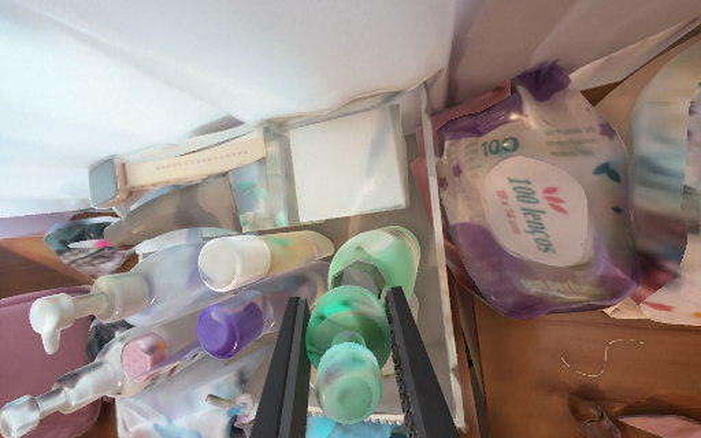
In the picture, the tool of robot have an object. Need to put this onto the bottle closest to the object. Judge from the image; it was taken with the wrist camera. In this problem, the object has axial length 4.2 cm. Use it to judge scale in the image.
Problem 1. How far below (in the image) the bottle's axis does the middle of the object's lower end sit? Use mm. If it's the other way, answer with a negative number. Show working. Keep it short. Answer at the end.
Leading end at [348, 321], bottle at [354, 293]
Gap along the axis ≈ 13.7 mm
Pushed straight on, it lands at [357, 310]
Its miss has a component of 17.0 px toward the bottom of the picture
Scale that way ≈ 2.0 px/mm
Offset = 17.0 / 2.0 = 8.5 mm
Answer: +8.5
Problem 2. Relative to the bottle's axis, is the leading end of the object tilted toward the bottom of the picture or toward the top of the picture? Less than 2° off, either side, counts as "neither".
Up
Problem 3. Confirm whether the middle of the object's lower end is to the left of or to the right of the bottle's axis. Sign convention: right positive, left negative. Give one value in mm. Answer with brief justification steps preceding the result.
Leading end at [348, 321], bottle at [354, 293]
Gap along the axis ≈ 13.7 mm
Pushed straight on, it lands at [357, 310]
Its miss has a component of 2.7 px right
Scale that way ≈ 1.94 px/mm
Offset = 2.7 / 1.94 = 1.4 mm
Answer: +1.4
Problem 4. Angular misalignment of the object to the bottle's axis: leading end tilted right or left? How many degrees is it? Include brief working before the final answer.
Leading end at [348, 321]
30 mm back along its center line: [348, 367]
If it were straight, that would be at [321, 356]
The difference has a component of 26.0 px right
At about 2.89 px/mm, that's 26.0 / 2.89 = 9.0 mm
Its tail end leans asin(9.0 / 30) = 17° that way, so its leading end points left
Answer: 17° left
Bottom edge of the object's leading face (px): [348, 356]
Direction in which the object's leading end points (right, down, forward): [0.00, -0.11, 0.99]
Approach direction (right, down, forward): [0.30, -0.01, 0.95]
